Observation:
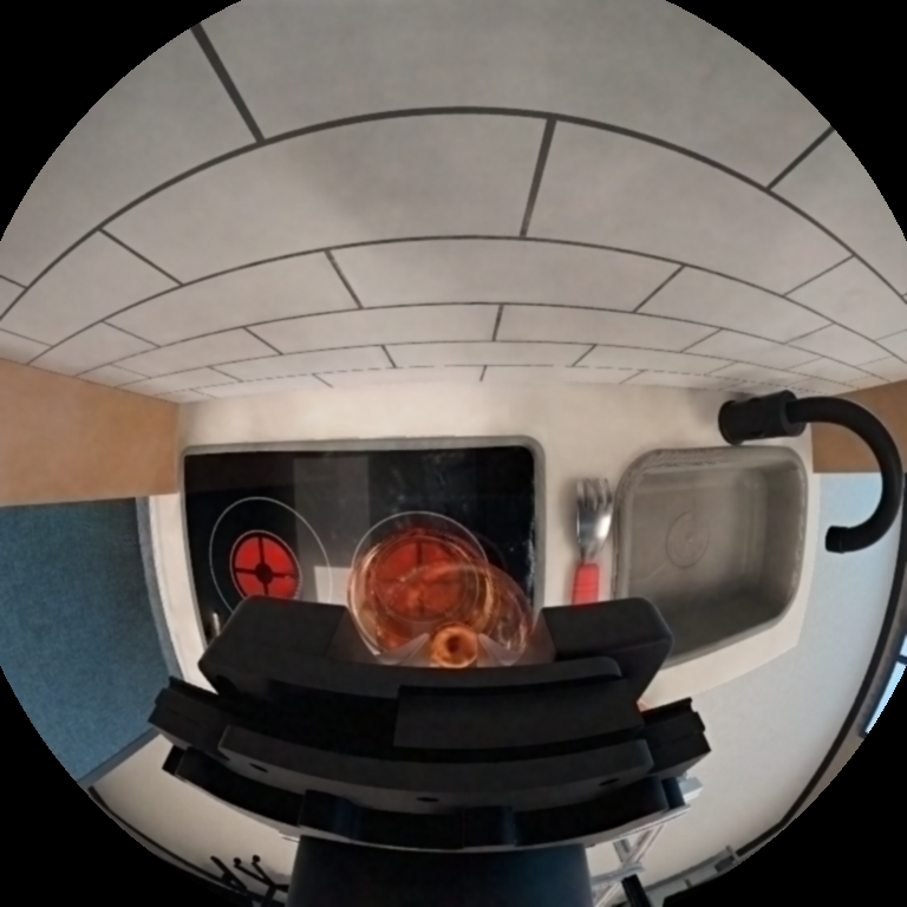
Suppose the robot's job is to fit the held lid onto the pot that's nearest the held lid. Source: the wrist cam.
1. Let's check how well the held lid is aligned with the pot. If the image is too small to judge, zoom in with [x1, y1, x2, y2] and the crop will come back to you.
[260, 440, 630, 810]
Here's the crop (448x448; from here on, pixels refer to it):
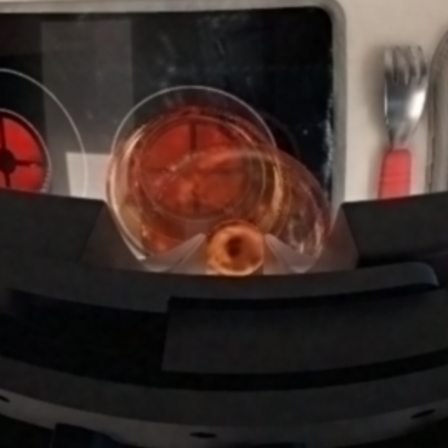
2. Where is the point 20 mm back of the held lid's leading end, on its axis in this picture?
(235, 246)
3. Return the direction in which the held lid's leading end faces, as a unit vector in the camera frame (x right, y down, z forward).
[0.02, 0.24, 0.97]
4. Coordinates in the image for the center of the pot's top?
(196, 196)
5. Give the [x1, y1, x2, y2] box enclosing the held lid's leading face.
[141, 140, 331, 315]
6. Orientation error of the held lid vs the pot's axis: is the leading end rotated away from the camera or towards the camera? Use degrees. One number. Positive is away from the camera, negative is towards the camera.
+11
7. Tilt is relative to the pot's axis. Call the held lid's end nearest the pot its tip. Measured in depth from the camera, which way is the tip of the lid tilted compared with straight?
Away from the camera
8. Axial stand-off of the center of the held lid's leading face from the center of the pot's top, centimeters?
1.93 cm
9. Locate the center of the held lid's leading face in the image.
(235, 233)
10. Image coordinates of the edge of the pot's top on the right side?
(286, 205)
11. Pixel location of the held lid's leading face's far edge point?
(224, 315)
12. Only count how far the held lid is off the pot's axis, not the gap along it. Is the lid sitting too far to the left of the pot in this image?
No
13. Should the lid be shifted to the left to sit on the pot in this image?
Yes
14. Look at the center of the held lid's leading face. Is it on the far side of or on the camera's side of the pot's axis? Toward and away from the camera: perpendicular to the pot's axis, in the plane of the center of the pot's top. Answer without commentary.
far side
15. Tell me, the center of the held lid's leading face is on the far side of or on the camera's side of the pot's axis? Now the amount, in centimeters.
far side, 0.75 cm
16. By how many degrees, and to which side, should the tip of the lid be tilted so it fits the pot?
2° to the left
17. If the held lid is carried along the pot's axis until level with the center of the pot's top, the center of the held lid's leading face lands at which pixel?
(236, 215)
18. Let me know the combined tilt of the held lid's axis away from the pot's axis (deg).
12°
